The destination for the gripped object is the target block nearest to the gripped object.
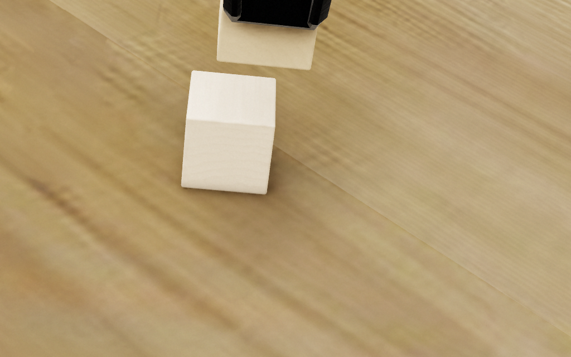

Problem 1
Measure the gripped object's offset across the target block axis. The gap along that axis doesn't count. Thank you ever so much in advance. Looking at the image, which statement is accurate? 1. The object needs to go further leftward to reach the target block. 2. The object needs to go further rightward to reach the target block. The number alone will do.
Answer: 1
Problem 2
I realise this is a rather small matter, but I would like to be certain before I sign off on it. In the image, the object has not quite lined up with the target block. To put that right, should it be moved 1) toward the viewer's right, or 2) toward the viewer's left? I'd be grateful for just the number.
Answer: 2
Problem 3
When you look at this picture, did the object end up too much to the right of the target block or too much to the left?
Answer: right
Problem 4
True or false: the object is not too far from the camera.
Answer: True
